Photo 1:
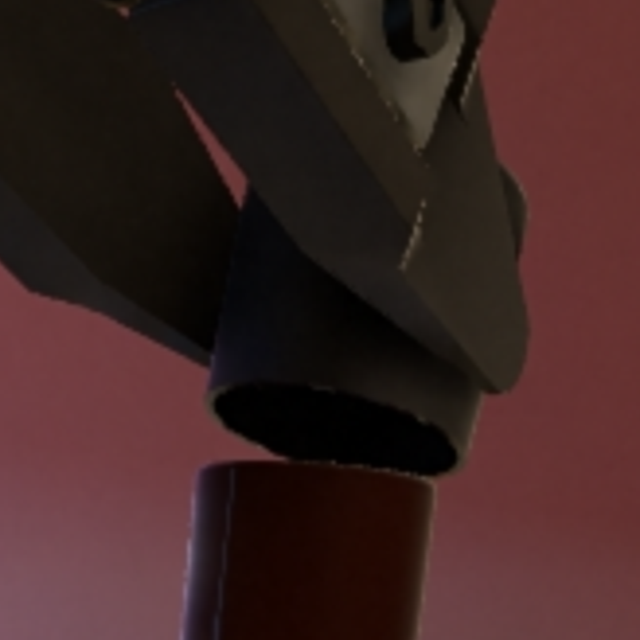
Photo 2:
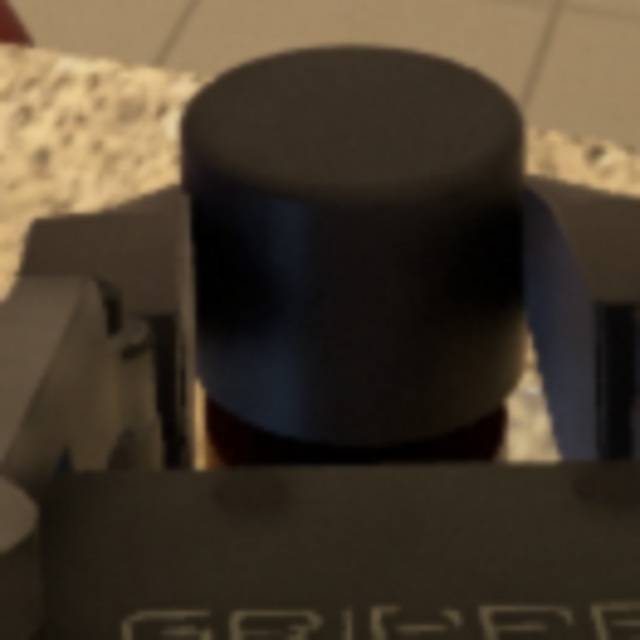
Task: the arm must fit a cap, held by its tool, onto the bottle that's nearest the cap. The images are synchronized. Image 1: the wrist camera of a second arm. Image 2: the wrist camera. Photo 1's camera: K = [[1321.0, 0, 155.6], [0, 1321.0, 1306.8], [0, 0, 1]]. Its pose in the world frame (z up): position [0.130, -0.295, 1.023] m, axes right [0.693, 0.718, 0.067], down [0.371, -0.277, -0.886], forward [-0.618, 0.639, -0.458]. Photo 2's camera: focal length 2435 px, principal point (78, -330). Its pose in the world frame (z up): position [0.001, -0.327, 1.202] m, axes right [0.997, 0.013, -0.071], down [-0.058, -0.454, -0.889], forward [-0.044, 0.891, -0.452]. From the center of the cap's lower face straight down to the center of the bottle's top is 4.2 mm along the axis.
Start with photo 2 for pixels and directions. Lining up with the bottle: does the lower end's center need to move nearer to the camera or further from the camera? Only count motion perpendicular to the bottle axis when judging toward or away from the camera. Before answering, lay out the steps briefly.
Photo 2: lower end at (356, 348), bottle at (353, 397)
Photo 1: lower end at (334, 434), bottle at (316, 475)
Let g be the gap along the axis, d the offset away from photo 2's camera, and s the offset to the right in photo 2
s ≈ 0.4 mm
In photo 2 it looks 4.4 mm out along the axis: 0.72 g + 0.69 d = 4.4
In photo 1 it looks 4.1 mm out along the axis: 1.0 g - 0.06 d + 0.06 s = 4.1
Solving: g = 4.2 mm, d = 2.0 mm
So: Nearer

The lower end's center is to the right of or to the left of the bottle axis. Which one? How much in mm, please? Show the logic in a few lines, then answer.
Lower end at (356, 348), bottle at (353, 397)
Gap along the axis ≈ 4.2 mm
Pushed straight on, it lands at (357, 382)
Its miss has a component of 4.0 px to the right
Scale that way ≈ 10.89 px/mm
Offset = 4.0 / 10.89 = 0.4 mm
So: Right, 0.4 mm

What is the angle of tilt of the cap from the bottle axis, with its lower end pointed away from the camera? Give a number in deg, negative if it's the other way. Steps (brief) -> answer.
Lower end at (356, 348)
20 mm back along its center line: (351, 152)
If it were straight, that would be at (351, 176)
The difference has a component of 27.5 px further from the camera
At about 7.13 px/mm, that's 27.5 / 7.13 = 3.9 mm
Its upper end leans asin(3.9 / 20) = 11° that way, so its lower end points nearer to the camera
So: -11

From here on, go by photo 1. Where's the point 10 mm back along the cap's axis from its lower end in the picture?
(357, 333)

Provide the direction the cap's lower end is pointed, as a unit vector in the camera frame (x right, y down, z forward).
[-0.21, 0.92, 0.33]

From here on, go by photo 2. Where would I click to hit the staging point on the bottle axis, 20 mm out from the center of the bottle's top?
(349, 228)

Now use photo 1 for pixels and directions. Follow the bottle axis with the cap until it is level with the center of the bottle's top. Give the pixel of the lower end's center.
(330, 477)
